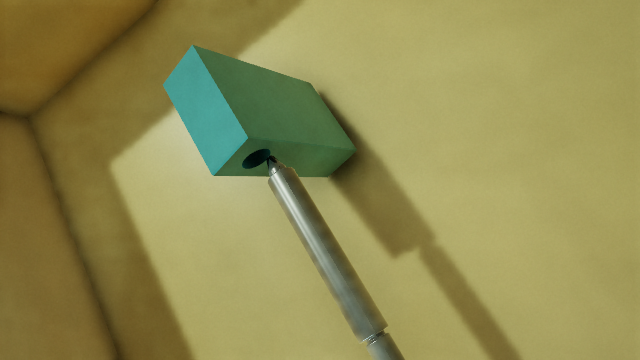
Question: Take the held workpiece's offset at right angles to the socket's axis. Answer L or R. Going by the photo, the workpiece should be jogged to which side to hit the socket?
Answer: L
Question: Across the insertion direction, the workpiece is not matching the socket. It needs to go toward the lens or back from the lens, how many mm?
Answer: Back from the lens, 2 mm.
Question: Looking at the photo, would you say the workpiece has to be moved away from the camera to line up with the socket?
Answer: Yes
